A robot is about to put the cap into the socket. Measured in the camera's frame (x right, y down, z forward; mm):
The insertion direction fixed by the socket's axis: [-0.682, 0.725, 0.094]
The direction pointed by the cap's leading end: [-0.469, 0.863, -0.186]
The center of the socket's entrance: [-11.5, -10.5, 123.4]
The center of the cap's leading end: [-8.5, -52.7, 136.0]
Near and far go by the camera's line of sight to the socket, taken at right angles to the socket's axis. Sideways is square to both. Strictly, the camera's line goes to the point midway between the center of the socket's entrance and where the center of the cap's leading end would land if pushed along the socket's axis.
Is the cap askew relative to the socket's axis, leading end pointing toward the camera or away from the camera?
Toward
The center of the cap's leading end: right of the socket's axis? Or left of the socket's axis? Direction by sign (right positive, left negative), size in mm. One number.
-22.7
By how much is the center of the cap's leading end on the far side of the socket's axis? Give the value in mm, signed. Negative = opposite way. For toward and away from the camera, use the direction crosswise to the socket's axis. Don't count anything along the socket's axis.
21.0
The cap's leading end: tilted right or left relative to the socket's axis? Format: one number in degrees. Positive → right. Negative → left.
11
